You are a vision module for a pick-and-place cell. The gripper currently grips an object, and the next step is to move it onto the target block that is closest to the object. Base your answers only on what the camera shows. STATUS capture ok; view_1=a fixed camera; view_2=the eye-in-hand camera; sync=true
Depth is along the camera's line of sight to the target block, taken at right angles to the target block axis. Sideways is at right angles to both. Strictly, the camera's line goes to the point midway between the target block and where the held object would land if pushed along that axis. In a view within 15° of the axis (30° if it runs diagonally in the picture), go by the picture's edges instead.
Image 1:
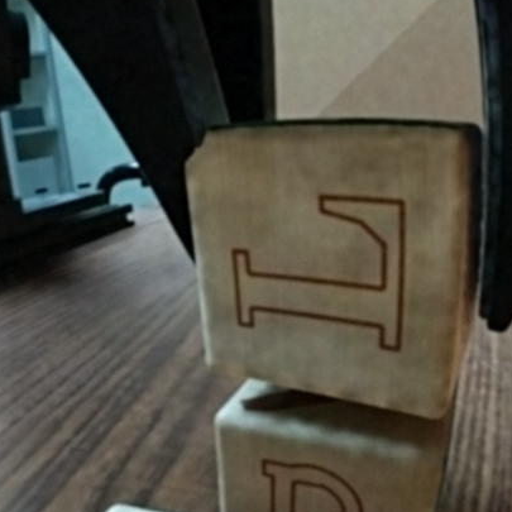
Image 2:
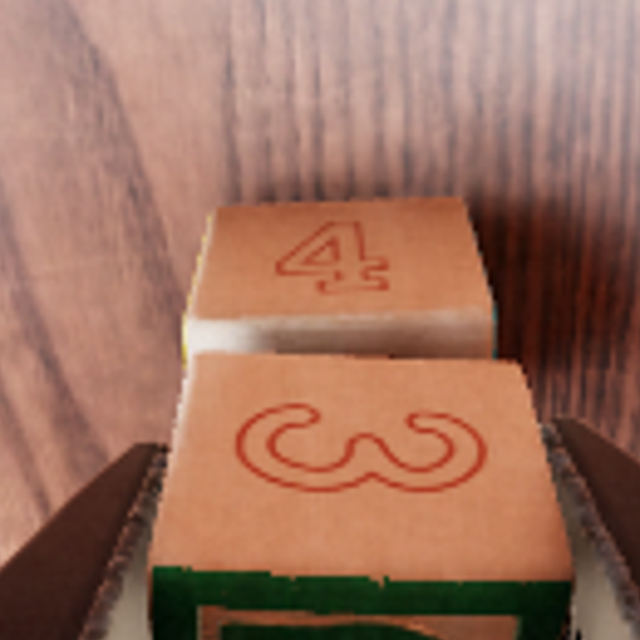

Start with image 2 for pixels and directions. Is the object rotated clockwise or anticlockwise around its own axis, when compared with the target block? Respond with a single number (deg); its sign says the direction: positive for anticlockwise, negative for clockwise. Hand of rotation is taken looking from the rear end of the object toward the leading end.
-5
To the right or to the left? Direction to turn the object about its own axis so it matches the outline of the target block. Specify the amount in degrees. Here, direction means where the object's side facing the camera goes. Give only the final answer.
5° left
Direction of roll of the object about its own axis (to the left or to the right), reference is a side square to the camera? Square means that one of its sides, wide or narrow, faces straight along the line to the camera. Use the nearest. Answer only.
Right
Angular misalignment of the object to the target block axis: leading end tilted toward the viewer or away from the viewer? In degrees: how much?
1° toward
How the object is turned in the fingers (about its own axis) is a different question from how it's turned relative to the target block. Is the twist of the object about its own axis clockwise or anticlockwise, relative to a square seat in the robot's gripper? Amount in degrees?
6° clockwise
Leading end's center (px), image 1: (354, 348)
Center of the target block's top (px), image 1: (352, 381)
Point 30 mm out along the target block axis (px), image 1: (352, 158)
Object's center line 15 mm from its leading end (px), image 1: (355, 238)
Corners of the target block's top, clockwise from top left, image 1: (285, 332), (462, 356), (449, 458), (210, 413)
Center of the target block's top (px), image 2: (343, 451)
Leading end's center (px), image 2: (345, 485)
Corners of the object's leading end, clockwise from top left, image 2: (189, 342), (523, 356), (479, 602), (188, 590)
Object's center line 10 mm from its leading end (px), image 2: (346, 553)
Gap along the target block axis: 5.1 mm
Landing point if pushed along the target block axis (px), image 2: (345, 454)
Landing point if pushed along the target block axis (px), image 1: (352, 382)
